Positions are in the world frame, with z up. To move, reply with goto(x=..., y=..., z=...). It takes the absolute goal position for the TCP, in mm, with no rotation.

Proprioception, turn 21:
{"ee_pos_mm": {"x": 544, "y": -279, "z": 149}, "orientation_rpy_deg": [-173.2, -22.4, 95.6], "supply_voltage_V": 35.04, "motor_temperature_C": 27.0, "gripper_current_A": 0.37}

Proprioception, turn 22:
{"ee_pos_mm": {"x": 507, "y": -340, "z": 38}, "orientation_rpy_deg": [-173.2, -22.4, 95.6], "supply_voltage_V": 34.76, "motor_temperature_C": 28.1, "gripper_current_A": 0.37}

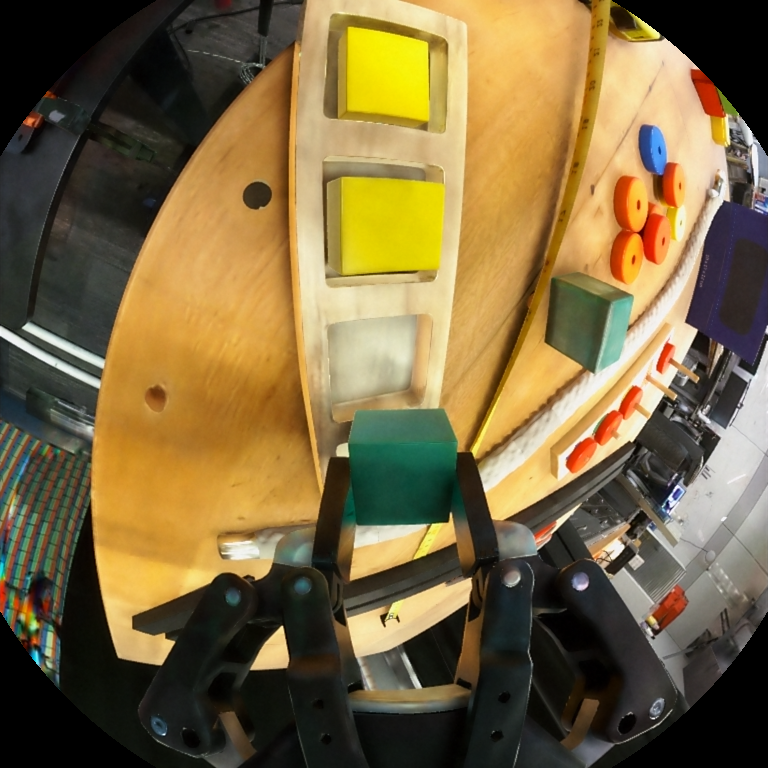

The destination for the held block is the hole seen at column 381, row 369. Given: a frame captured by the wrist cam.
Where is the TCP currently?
{"x": 507, "y": -340, "z": 38}
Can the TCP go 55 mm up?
goto(x=507, y=-340, z=93)
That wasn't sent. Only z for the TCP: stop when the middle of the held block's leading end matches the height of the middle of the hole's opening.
goto(x=507, y=-340, z=24)
